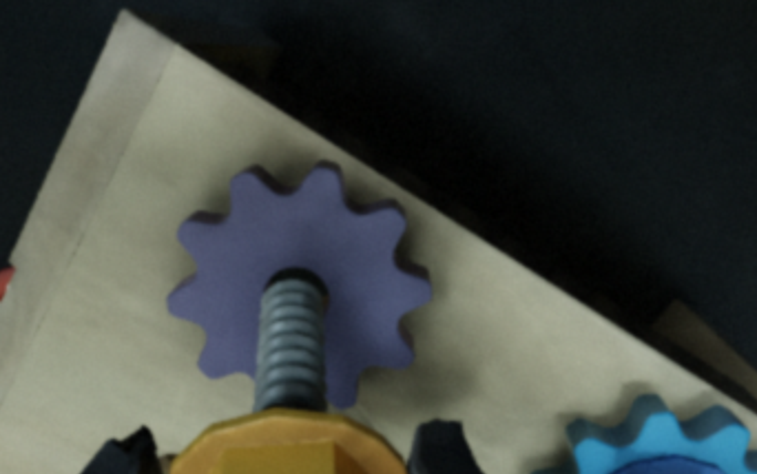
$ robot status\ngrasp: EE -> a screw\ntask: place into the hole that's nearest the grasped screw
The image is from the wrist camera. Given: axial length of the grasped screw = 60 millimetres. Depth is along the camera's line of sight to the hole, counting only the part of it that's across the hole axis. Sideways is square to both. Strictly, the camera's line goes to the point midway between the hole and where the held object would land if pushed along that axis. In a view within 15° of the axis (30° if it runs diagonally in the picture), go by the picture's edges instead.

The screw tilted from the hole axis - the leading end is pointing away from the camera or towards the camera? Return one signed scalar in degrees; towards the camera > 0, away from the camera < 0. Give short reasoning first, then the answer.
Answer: Leading end at x=294, y=298
30 mm back along its center line: x=293, y=408
If it were straight, that would be at x=268, y=365
The difference has a component of 35.6 px away from the camera
At about 5.61 px/mm, that's 35.6 / 5.61 = 6.3 mm
Its back end leans asin(6.3 / 30) = 12° that way, so its leading end points towards the camera
Final answer: 12
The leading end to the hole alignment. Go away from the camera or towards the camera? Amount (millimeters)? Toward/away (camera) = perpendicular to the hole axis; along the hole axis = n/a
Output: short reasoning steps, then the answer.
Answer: Leading end at x=294, y=298, hole at x=296, y=299
Gap along the axis ≈ 4.0 mm
Pushed straight in, it lands at x=297, y=291
Its miss has a component of 7.5 px towards the camera
Scale that way ≈ 4.63 px/mm
Offset = 7.5 / 4.63 = 1.6 mm
Final answer: away, 1.6 mm
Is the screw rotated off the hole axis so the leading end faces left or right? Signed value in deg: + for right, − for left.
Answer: -12
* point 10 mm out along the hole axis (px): x=289, y=317
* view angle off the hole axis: 22°
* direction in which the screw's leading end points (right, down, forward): [-0.03, -0.60, 0.80]
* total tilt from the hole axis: 17°
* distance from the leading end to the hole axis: 1.7 mm
